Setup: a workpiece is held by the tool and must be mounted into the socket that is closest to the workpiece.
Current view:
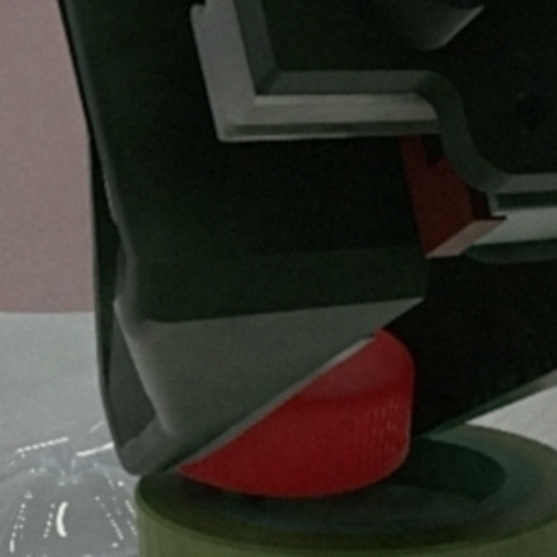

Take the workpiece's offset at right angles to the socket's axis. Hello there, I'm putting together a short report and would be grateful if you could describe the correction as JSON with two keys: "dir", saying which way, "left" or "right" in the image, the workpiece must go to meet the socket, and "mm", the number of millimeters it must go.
{"dir": "right", "mm": 10}

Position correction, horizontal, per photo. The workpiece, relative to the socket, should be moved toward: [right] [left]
Right
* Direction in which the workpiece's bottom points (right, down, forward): [-0.13, 0.89, 0.43]
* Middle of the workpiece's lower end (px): [279, 434]
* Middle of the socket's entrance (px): [363, 474]

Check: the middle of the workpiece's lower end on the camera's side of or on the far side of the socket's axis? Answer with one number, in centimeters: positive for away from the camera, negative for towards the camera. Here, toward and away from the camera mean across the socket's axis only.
0.4
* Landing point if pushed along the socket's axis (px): [280, 467]

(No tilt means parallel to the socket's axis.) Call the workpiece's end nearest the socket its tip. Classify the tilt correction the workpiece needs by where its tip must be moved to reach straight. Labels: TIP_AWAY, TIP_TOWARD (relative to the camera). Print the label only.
TIP_TOWARD

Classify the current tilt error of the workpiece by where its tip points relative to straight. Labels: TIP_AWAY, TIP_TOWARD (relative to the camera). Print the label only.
TIP_AWAY
